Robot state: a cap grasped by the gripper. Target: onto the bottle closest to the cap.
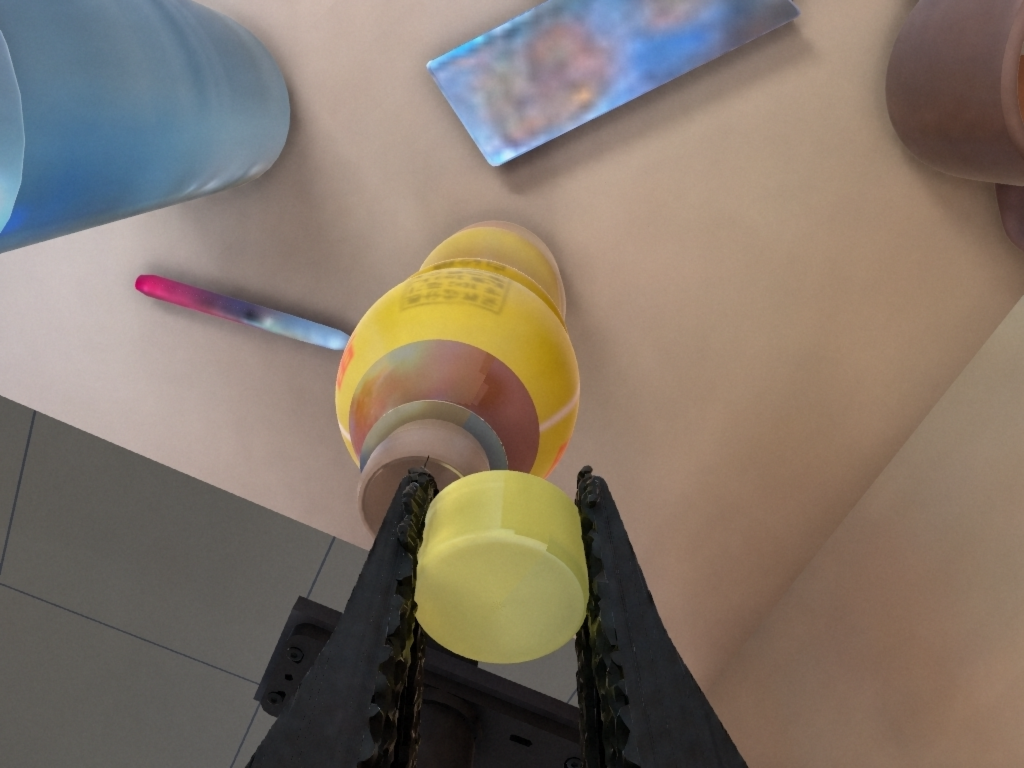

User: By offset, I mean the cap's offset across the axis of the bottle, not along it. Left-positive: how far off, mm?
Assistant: -16.7 mm
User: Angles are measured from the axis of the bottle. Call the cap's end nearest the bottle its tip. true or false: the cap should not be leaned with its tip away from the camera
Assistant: false
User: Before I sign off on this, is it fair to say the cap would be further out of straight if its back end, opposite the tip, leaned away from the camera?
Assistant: Yes
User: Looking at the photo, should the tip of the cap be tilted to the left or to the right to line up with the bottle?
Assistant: To the right.
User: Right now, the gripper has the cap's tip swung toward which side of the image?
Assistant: Left
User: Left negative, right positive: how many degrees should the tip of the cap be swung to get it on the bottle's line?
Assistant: 2°
